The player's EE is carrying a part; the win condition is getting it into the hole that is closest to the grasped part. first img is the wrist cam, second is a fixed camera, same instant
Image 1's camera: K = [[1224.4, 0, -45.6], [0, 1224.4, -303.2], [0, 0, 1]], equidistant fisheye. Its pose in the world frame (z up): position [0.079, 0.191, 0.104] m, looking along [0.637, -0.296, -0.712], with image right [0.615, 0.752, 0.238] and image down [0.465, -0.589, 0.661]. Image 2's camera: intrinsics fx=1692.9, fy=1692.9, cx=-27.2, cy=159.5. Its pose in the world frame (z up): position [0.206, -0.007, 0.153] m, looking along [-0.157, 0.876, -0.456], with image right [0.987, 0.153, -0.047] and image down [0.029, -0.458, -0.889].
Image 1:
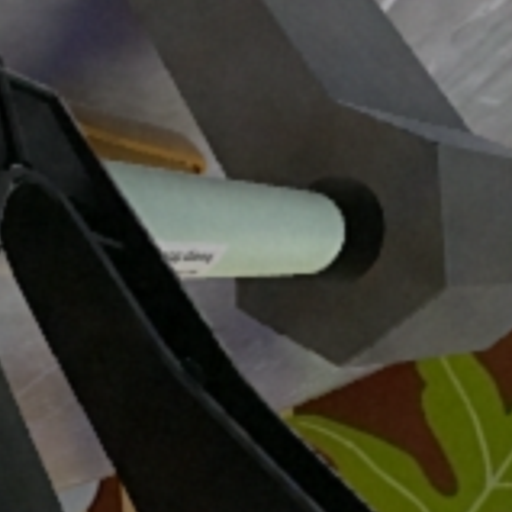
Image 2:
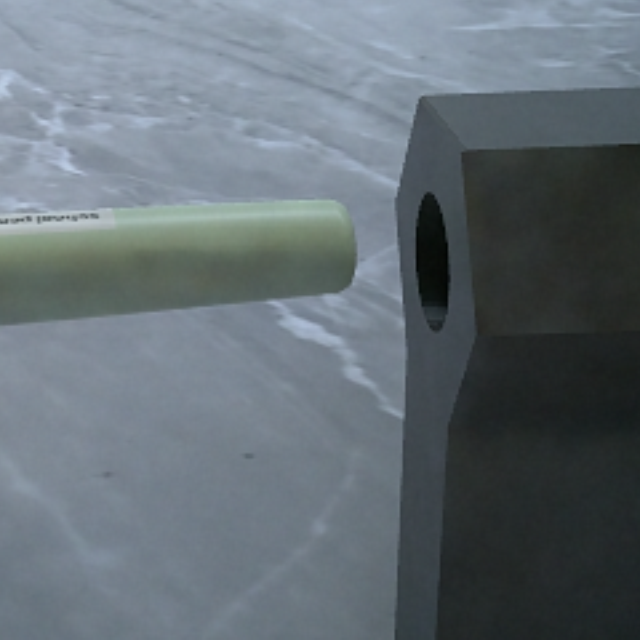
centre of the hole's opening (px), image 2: [431, 262]
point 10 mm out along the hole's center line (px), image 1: [292, 228]
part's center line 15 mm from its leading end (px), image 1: [241, 229]
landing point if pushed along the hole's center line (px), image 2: [429, 242]
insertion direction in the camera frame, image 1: [0.72, 0.38, 0.59]
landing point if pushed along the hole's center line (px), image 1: [348, 235]
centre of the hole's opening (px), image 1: [333, 231]
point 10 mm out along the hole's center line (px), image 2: [333, 265]
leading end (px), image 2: [350, 244]

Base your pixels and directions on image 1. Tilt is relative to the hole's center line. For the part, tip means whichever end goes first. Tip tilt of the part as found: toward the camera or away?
As found, the tip is tilted 3° toward the camera.

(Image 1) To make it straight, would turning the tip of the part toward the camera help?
No

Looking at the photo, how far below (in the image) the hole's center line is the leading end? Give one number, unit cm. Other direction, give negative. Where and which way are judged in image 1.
0.04

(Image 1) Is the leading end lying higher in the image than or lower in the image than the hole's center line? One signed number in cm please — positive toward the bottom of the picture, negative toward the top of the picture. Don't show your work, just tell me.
0.04
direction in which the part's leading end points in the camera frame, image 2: [1.00, -0.07, 0.01]
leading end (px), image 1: [315, 233]

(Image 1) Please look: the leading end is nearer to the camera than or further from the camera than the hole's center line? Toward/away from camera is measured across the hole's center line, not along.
nearer

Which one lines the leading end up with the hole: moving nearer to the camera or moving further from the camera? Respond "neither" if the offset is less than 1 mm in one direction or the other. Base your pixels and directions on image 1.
further
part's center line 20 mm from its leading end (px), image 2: [156, 258]

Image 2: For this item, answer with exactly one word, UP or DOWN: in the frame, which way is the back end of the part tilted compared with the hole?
DOWN

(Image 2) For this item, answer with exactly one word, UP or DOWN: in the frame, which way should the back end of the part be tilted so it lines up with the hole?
UP
